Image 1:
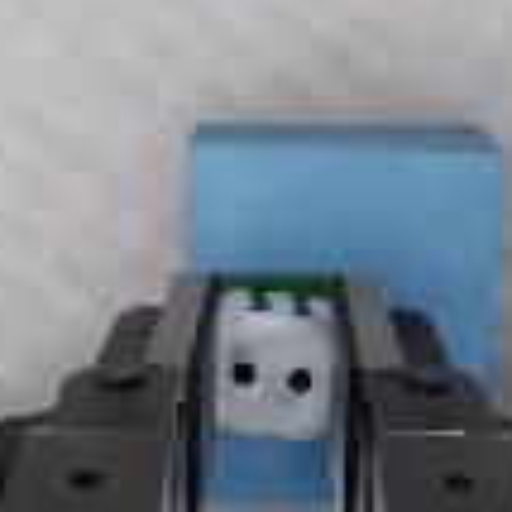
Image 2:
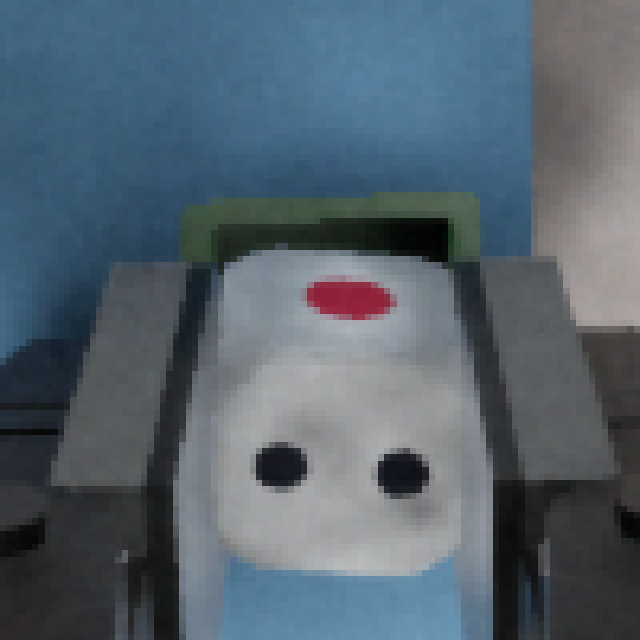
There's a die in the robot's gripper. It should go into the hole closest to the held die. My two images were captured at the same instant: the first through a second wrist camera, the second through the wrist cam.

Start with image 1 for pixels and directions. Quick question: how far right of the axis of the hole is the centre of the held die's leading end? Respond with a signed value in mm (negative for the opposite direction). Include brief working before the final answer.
Leading end at (274, 346), hole at (275, 338)
Gap along the axis ≈ 3.2 mm
Pushed straight in, it lands at (275, 338)
Its miss has a component of 0.8 px left
Scale that way ≈ 6.66 px/mm
Offset = 0.8 / 6.66 = 0.1 mm
So: -0.1

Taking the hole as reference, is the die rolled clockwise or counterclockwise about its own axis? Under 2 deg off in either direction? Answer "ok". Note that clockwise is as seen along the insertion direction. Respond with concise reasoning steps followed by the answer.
Across its leading end, its midline runs from (219, 339) to (329, 352)
Matched to the hole, that would run from (219, 345) to (329, 346)
So it's rolled about 6° clockwise
So: Clockwise
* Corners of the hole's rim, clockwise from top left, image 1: (219, 283), (333, 284), (331, 393), (218, 392)
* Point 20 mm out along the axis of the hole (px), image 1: (272, 393)
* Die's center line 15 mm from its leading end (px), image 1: (272, 376)
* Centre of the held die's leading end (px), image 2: (337, 354)
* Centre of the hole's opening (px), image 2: (335, 336)
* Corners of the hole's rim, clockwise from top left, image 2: (204, 225), (456, 215), (460, 444), (218, 453)
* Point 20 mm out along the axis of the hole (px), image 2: (340, 459)
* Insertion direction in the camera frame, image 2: [-0.05, -0.36, 0.93]
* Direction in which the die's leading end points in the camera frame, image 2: [-0.04, -0.45, 0.89]
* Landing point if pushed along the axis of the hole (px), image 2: (336, 337)

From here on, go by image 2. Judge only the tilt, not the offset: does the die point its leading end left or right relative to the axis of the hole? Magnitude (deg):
0 deg
